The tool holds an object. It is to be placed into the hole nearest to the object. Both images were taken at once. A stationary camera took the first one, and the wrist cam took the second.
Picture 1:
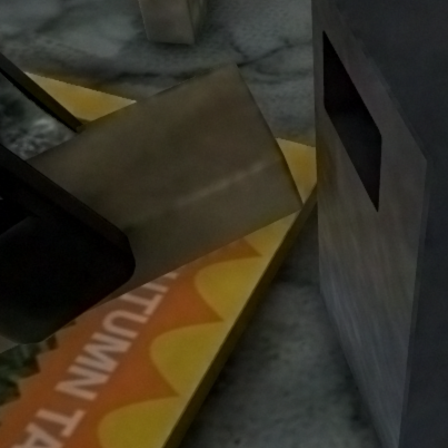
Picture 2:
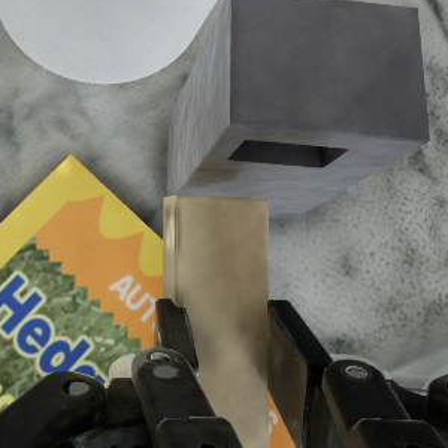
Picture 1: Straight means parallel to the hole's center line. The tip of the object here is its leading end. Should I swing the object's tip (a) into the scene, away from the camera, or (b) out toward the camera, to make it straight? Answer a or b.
a
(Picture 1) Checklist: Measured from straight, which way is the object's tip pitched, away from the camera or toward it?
The tip is pitched 7° toward the camera.
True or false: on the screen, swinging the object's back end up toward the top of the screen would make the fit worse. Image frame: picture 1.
False
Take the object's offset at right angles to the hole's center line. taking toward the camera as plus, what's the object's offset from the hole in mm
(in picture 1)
-20.6 mm
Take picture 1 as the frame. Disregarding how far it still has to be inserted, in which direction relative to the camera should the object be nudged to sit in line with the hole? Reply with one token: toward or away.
toward
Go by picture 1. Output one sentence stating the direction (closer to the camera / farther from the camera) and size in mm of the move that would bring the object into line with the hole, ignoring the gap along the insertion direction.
Move it 20.6 mm closer to the camera.
